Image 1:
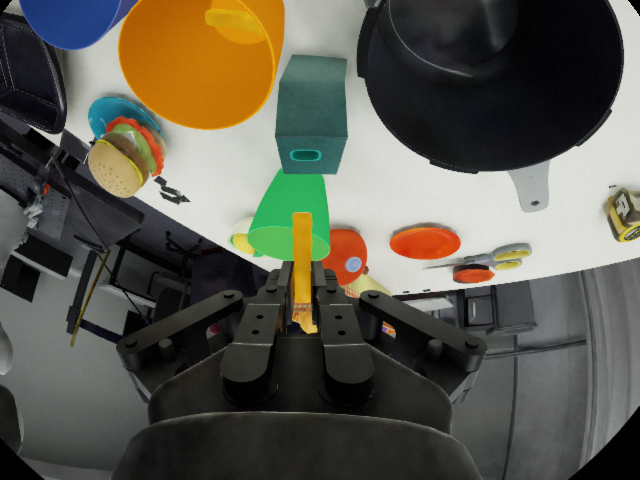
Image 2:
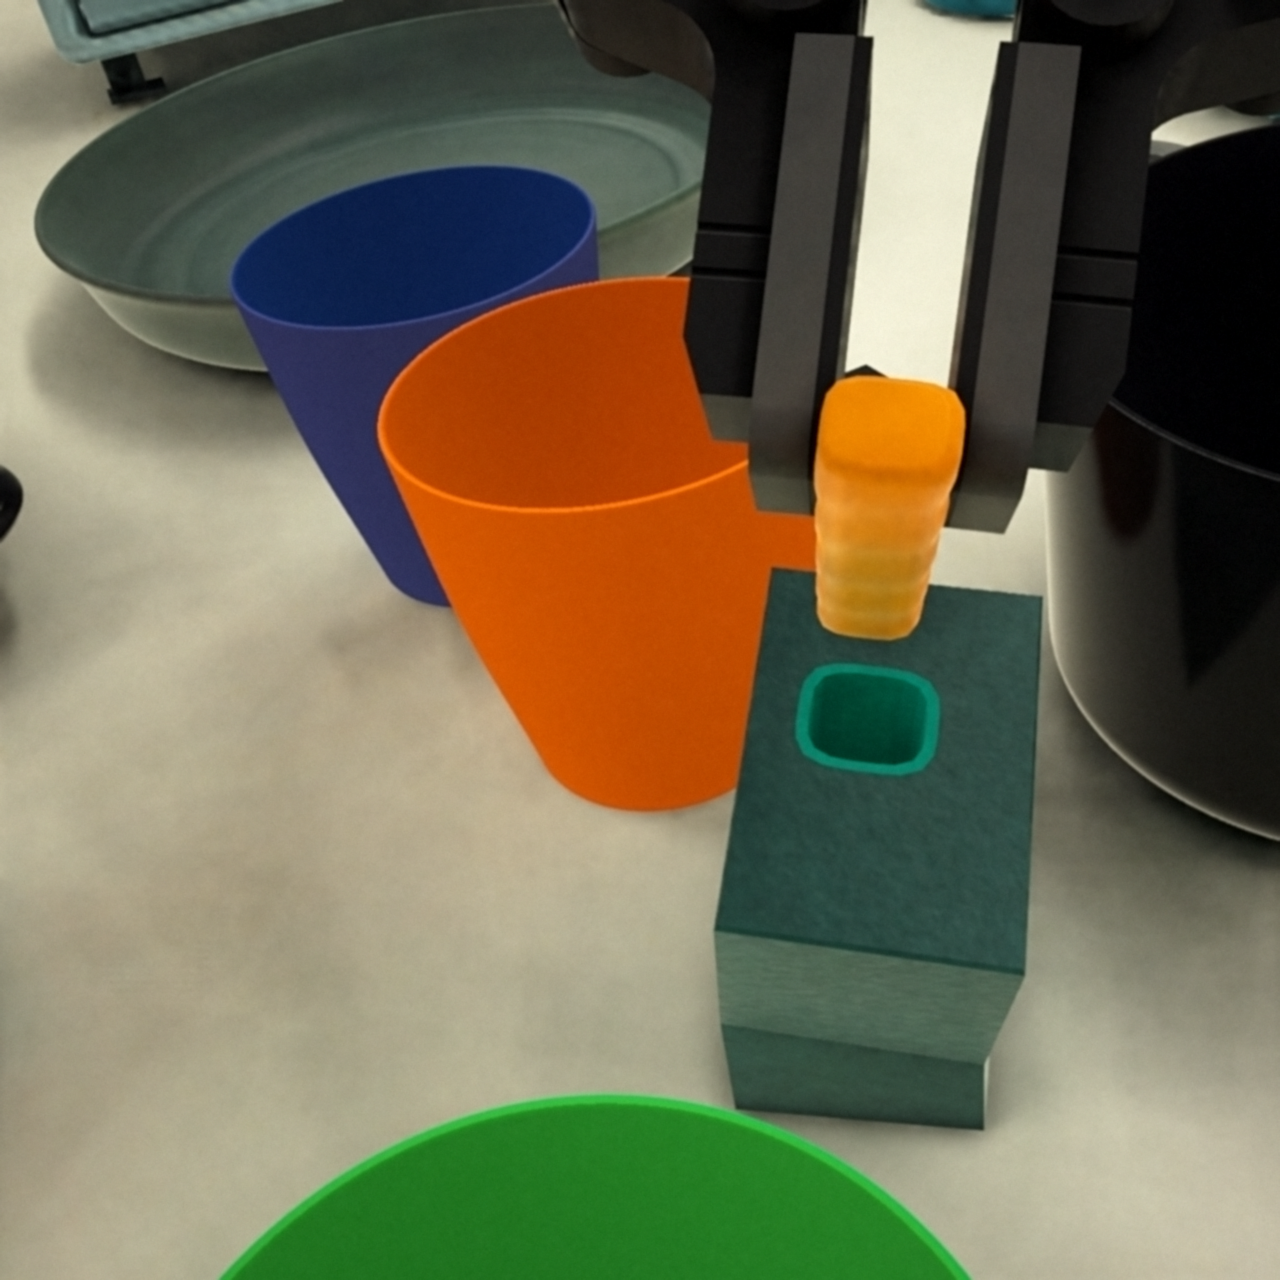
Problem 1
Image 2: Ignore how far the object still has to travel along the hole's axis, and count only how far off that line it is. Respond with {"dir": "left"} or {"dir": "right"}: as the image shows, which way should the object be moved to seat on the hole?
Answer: {"dir": "right"}
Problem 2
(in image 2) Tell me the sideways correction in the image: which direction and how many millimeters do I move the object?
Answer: Right, 1.7 mm
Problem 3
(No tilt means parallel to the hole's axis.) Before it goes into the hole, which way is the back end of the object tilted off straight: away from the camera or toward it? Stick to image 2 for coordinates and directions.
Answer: The back end is tilted 19° toward the camera.
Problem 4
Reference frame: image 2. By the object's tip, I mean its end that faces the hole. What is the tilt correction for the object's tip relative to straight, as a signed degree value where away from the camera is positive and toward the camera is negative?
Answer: -19°
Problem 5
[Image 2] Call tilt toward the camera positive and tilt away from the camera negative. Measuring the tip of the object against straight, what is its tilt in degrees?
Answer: -19°
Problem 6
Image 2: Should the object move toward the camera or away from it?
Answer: away
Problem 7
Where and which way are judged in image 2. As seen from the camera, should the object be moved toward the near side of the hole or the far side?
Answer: far
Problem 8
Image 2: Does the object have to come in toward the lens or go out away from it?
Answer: out
